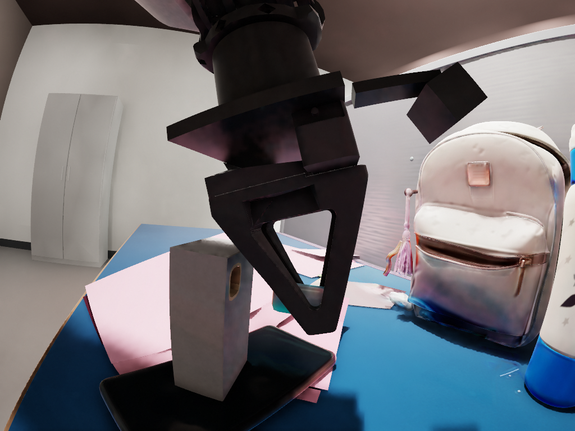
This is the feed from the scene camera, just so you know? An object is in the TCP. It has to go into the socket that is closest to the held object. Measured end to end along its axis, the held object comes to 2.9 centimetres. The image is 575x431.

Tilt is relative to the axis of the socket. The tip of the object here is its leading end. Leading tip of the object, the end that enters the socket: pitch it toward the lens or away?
Toward the lens
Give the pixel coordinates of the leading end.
(273,295)
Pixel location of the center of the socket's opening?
(235,281)
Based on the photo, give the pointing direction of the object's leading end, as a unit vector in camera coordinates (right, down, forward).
[-0.97, -0.10, 0.20]
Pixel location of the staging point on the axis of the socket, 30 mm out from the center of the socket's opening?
(290,290)
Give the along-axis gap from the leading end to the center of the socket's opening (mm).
21.7
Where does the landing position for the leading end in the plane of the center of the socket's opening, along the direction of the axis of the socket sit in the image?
(234,288)
